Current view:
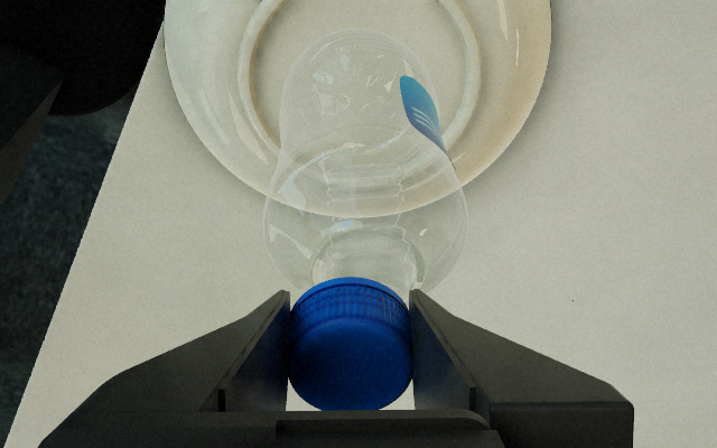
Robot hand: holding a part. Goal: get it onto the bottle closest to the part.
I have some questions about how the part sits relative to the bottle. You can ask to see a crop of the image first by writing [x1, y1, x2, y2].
[190, 170, 450, 430]
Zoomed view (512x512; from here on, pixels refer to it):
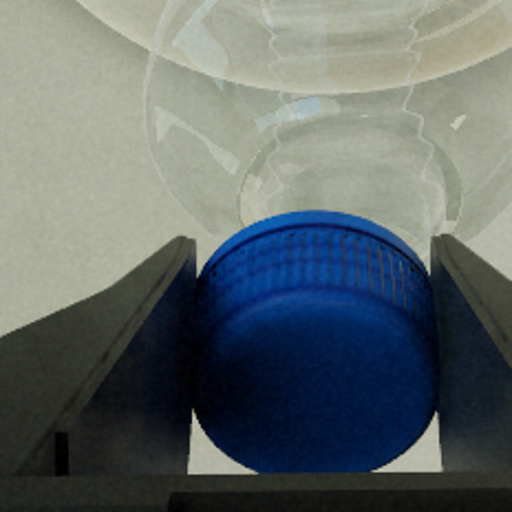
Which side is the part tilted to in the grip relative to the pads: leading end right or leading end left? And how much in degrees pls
Left, 1°
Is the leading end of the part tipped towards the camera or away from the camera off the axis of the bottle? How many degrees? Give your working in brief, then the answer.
If it were straight, the part would be seen about 44° from end-on
It's seen about 39° from end-on
Its back end leans 44 - 39 = 5° towards the camera, so its leading end points away from the camera
Answer: Away, 5°
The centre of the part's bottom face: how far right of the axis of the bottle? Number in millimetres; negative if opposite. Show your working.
Leading end at [313, 309], bottle at [354, 285]
Gap along the axis ≈ 4.2 mm
Pushed straight on, it lands at [313, 287]
Its miss has a component of 41.4 px left
Scale that way ≈ 7.48 px/mm
Offset = 41.4 / 7.48 = 5.5 mm
Answer: -5.5
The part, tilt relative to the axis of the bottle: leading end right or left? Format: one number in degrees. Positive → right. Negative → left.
0
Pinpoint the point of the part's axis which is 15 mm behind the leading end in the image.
[315, 388]
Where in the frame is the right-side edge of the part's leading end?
[435, 304]
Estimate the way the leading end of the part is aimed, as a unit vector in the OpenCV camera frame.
[-0.03, -0.51, 0.86]
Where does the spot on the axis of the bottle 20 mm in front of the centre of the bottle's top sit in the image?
[361, 398]
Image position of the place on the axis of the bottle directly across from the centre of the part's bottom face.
[355, 306]
